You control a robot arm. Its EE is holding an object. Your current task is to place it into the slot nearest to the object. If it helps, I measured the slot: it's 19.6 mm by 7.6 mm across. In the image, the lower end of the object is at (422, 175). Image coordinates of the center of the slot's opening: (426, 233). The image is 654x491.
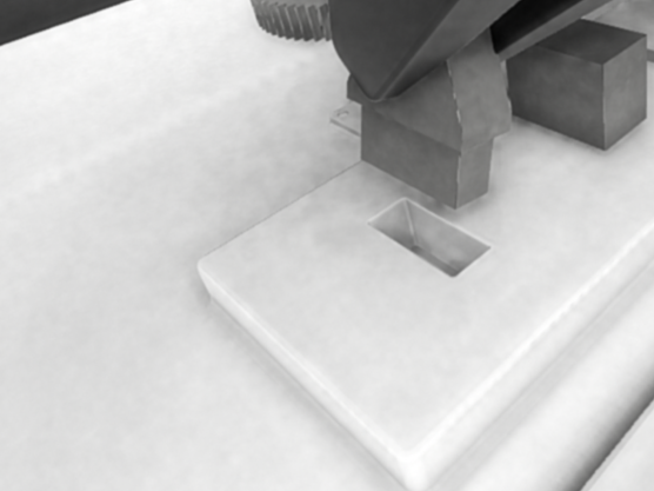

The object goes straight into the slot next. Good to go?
No. Tilt the object's rear end 14 deg left and 5 deg toward the camera, pivoting on its bottom. Twist it 5 deg clockwise, as seen from its rear end. Shift the object 1.3 mm left and 1.1 mm toward the camera. Then push it straight in.
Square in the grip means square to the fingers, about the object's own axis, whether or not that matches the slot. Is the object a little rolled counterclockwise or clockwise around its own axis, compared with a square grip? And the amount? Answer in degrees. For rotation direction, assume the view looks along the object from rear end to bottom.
6 deg counterclockwise
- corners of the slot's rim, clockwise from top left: (366, 222), (404, 196), (491, 246), (453, 277)
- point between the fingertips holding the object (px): (399, 72)
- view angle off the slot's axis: 50 deg
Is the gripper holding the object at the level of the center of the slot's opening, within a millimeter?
no
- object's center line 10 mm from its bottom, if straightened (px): (408, 114)
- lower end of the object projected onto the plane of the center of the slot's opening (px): (433, 227)
